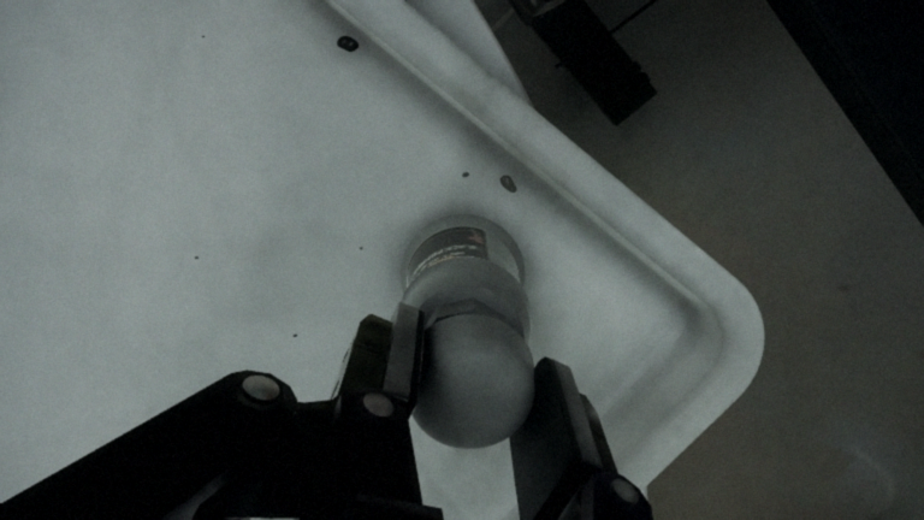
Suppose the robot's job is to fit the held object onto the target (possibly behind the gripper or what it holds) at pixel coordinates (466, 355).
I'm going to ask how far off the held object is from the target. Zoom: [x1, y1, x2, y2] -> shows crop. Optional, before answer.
[400, 240, 610, 450]
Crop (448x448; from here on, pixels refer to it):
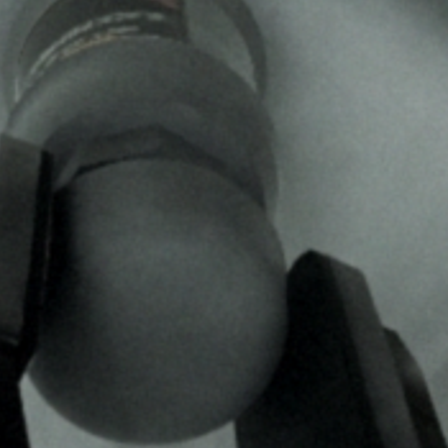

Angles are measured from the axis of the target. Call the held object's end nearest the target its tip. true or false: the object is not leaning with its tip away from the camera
true

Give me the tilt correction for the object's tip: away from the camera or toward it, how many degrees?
Away from the camera, 4°
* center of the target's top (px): (142, 245)
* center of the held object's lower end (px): (147, 284)
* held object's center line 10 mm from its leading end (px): (152, 335)
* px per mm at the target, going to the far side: 7.7
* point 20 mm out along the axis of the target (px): (146, 329)
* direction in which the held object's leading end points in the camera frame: [-0.04, -0.35, 0.94]
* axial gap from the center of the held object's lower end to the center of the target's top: 9.5 mm
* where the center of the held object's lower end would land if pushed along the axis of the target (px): (145, 247)
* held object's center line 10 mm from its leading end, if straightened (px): (150, 329)
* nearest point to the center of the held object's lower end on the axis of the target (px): (144, 282)
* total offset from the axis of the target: 0.4 mm
